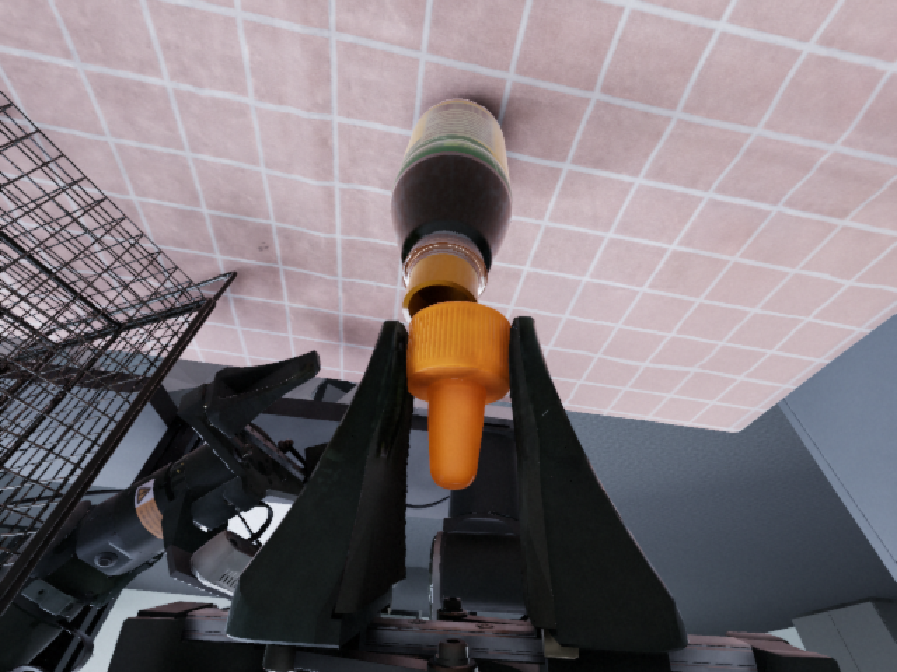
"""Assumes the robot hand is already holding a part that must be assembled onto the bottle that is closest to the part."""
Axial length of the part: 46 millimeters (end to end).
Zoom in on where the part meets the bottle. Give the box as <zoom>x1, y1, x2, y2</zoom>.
<zoom>300, 230, 630, 560</zoom>
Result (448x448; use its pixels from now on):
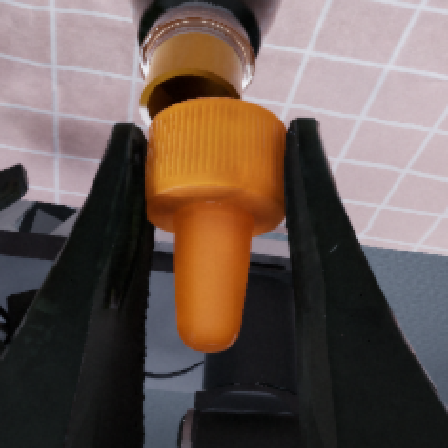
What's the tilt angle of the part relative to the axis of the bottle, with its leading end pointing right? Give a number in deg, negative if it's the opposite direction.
-1
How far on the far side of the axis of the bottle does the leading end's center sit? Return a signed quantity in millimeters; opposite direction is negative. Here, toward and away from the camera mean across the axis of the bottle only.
-2.4
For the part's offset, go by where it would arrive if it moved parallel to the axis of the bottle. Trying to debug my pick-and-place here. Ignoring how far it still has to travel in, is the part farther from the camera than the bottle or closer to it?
Closer
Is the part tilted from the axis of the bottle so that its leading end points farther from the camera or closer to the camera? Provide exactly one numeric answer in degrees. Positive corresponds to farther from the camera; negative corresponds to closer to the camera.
-14
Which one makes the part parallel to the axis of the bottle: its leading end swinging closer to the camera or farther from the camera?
Farther
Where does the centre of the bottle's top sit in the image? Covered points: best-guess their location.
(191, 110)
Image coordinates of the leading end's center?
(217, 136)
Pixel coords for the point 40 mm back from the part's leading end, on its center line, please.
(211, 318)
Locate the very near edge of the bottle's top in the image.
(193, 68)
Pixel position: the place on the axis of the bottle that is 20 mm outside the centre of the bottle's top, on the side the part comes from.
(184, 171)
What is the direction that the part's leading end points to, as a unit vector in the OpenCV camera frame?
[0.04, -0.86, 0.51]
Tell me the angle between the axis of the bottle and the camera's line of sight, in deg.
41 deg
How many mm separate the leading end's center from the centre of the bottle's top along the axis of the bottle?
10.9 mm
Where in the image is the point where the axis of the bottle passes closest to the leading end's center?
(187, 141)
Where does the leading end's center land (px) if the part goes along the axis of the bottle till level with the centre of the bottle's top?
(219, 105)
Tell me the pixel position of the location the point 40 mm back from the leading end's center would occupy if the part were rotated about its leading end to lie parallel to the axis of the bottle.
(209, 297)
